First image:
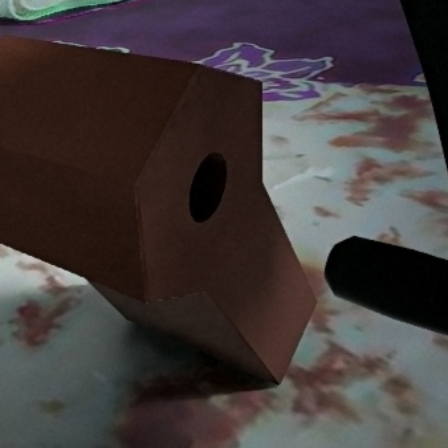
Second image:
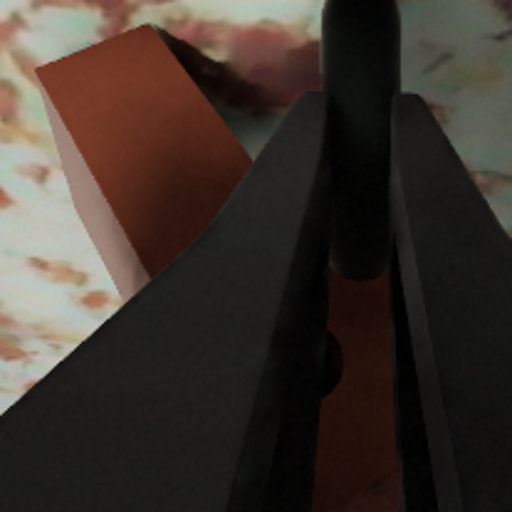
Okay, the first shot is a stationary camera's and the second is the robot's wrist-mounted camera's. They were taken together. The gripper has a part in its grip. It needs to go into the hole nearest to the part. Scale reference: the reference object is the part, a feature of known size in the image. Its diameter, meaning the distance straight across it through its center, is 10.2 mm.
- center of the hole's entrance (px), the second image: [300, 362]
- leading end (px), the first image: [332, 262]
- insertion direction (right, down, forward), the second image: [-0.01, 0.72, 0.69]
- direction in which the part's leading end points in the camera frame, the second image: [0.01, 0.73, 0.68]
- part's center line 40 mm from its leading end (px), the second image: [361, 42]
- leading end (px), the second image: [360, 258]
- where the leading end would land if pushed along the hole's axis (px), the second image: [357, 352]
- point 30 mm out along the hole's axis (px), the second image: [295, 247]
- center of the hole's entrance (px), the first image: [208, 187]
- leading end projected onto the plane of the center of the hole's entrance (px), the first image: [183, 216]
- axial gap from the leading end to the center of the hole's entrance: 25.2 mm
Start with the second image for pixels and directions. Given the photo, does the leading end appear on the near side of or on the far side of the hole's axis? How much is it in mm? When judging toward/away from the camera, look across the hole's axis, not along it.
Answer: far side, 1.4 mm
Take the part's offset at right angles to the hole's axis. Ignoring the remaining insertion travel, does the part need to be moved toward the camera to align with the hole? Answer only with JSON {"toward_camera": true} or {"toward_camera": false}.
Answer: {"toward_camera": true}
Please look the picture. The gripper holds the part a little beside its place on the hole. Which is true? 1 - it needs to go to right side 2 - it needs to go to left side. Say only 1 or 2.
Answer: 2
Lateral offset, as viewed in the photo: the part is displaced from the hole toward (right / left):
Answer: Right
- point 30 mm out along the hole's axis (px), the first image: [388, 236]
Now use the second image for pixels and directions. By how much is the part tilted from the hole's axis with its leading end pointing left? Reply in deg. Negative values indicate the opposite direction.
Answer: -1
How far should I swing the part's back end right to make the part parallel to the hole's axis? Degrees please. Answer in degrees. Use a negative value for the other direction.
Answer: 1
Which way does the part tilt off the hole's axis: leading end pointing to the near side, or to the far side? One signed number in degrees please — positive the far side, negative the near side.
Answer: -1
